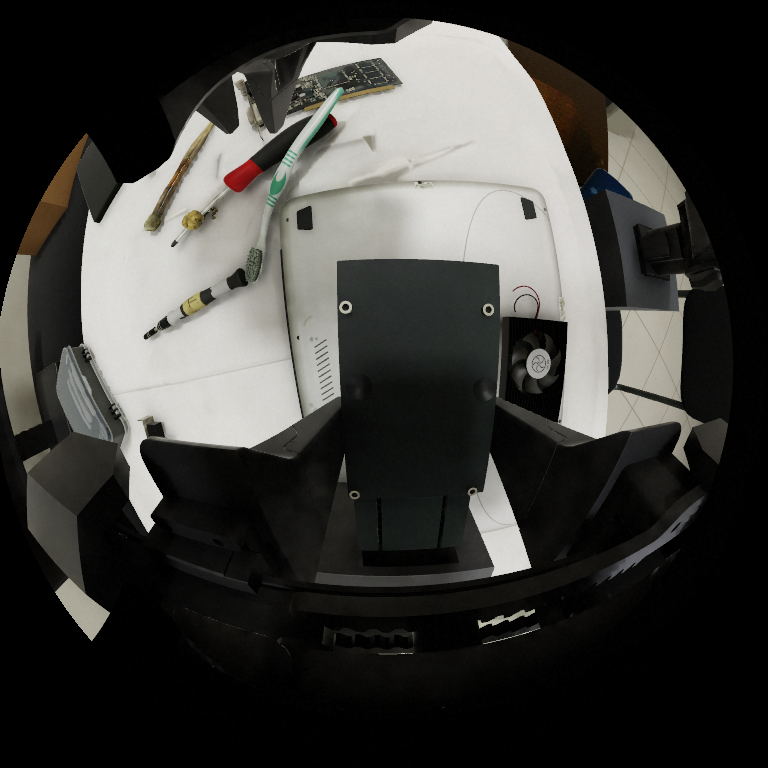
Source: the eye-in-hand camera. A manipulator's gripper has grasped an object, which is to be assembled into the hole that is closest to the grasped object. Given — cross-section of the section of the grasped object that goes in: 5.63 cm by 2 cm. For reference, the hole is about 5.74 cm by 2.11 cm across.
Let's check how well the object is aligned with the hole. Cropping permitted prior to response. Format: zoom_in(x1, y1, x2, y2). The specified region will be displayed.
zoom_in(180, 200, 630, 650)
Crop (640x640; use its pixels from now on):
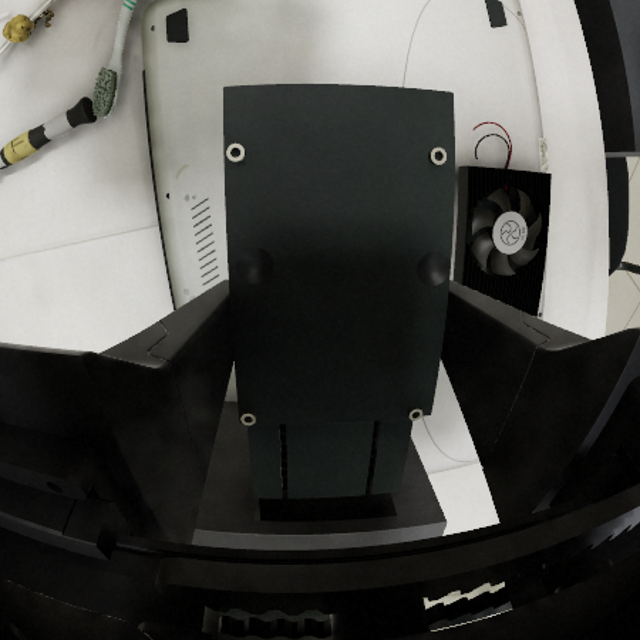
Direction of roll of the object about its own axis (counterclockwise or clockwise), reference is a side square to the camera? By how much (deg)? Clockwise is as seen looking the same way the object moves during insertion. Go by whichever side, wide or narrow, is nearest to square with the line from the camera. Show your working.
Across its leading end, its midline runs from [256, 480] to [394, 474]
Square to the camera, that would run from [257, 475] to [395, 480]
So it's rolled about 6° counterclockwise
So: counterclockwise, 6°
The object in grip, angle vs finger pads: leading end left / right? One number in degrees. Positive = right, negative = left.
0
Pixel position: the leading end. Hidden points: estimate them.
[326, 480]
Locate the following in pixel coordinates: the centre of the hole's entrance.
[325, 502]
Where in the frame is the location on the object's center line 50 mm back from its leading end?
[330, 376]
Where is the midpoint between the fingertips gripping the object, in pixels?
[327, 295]
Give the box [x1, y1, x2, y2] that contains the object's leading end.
[254, 459, 399, 498]
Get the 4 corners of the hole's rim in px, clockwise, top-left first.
[257, 485], [387, 481], [397, 515], [254, 520]
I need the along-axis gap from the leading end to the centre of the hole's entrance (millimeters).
12.4 mm
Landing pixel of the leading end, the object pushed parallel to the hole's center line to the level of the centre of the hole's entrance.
[324, 499]
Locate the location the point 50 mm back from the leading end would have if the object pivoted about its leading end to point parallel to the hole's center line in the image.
[332, 375]
